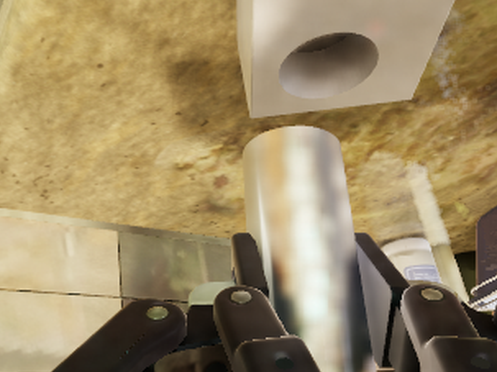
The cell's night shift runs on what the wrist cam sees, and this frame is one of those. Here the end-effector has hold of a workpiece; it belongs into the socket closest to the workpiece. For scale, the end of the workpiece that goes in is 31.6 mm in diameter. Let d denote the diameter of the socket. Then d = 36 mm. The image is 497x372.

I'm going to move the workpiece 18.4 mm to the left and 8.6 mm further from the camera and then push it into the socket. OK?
Not yet. That move goes the wrong way. Tilt the workpiece's tail end 5 degrees to the right, pivoting on its leading end. Shift the workpiece 18.4 mm to the right and 8.6 mm further from the camera. Then push it straight in.

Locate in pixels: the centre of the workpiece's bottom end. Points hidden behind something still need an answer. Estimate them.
(290, 151)

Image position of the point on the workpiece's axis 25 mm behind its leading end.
(298, 222)

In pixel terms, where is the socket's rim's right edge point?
(379, 54)

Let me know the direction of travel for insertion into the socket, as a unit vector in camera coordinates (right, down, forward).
[-0.10, -0.87, 0.49]

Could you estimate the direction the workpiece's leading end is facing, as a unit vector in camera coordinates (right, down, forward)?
[-0.02, -0.88, 0.48]

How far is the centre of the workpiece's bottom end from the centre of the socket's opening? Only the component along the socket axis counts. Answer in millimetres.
34.7 mm

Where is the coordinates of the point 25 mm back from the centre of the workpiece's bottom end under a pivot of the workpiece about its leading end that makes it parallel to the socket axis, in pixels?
(305, 222)

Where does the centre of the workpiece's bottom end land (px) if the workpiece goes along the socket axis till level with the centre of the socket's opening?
(273, 67)
